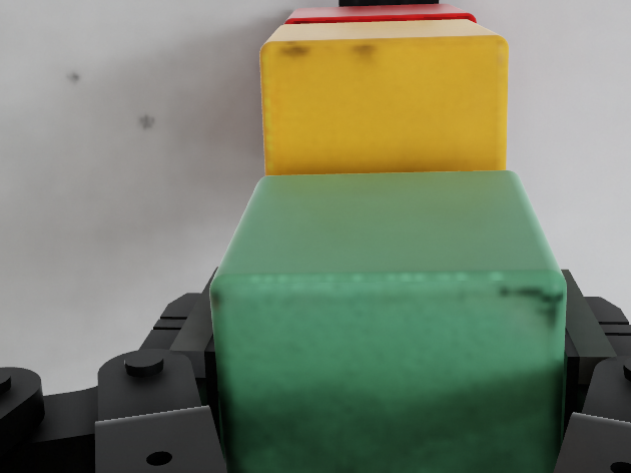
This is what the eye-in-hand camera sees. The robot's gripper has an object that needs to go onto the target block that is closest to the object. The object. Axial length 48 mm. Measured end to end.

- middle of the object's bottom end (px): (390, 289)
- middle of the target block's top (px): (385, 163)
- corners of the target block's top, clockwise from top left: (259, 44), (509, 37), (504, 274), (271, 279)
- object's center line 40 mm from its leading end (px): (389, 406)
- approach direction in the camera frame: [0.01, -0.25, 0.97]
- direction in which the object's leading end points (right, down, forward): [0.07, -0.31, 0.95]
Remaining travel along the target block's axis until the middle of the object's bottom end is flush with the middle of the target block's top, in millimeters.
Can't tell exactly from nearly end-on: roughly 0 to 14 mm. A look from the side would help.
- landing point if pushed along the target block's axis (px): (387, 272)
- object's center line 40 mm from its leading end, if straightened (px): (405, 390)
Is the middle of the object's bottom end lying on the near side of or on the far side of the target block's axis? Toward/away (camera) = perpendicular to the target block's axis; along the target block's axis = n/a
far side
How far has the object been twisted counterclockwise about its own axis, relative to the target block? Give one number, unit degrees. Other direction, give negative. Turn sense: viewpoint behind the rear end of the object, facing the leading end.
1
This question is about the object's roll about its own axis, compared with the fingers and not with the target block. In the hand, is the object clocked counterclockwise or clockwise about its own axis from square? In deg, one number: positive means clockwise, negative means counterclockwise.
-1
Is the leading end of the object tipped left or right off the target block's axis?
right
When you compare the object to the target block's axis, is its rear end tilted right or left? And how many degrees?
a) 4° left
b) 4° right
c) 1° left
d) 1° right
a
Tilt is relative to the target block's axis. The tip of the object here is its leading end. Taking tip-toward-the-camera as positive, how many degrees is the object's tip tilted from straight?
3 degrees
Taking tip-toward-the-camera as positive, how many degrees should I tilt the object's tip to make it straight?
-3 degrees
